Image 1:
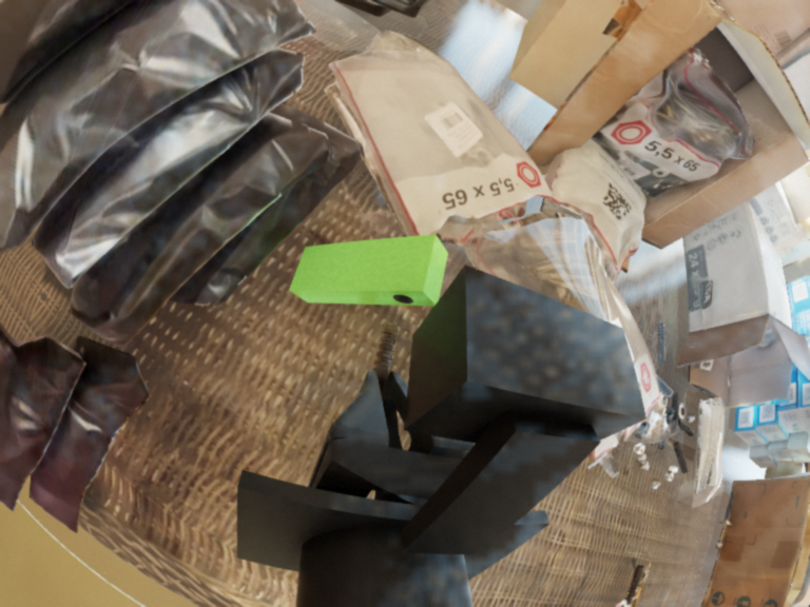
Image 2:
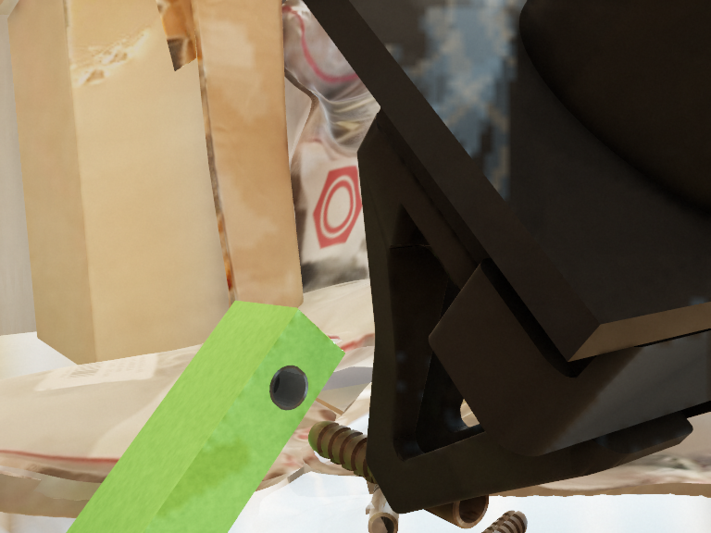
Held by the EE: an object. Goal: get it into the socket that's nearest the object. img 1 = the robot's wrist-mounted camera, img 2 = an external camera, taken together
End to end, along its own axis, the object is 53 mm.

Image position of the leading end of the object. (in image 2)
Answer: (319, 435)
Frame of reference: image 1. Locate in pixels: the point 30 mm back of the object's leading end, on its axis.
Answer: (379, 377)
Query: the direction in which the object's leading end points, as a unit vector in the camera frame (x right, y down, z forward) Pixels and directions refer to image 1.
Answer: [0.23, -0.94, 0.26]
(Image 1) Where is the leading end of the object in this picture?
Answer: (392, 325)
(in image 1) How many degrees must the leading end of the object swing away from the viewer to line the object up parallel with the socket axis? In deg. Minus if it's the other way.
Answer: 5
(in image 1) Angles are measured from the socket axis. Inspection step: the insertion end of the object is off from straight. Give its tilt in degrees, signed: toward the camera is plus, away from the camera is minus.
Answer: 5°
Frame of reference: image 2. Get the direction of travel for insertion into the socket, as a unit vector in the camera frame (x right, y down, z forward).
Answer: [-0.58, -0.03, 0.82]
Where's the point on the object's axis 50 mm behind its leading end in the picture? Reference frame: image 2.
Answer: (462, 500)
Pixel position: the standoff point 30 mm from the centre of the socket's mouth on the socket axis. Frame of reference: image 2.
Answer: (357, 405)
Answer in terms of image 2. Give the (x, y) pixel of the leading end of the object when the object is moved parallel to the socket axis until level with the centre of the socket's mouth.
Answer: (290, 425)
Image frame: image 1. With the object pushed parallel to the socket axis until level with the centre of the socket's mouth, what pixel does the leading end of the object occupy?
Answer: (397, 303)
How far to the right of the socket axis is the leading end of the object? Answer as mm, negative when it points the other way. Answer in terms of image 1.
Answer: -2.5
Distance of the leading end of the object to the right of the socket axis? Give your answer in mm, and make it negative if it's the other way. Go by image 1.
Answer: -2.5
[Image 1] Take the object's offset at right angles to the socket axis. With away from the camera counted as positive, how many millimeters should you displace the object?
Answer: -9.5 mm
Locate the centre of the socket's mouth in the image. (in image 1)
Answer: (403, 299)
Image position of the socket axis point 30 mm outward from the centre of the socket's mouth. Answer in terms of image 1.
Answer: (390, 350)
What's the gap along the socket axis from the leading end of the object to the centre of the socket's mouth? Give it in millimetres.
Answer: 13.6 mm
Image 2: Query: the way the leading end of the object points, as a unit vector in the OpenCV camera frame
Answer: [-0.60, -0.11, 0.79]
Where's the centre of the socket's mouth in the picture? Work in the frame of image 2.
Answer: (289, 387)
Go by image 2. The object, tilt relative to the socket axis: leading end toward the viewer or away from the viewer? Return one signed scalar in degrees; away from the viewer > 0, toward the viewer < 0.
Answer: -3
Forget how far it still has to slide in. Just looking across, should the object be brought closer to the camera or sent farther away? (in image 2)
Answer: closer
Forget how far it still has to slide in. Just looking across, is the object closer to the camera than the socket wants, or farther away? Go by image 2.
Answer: farther away
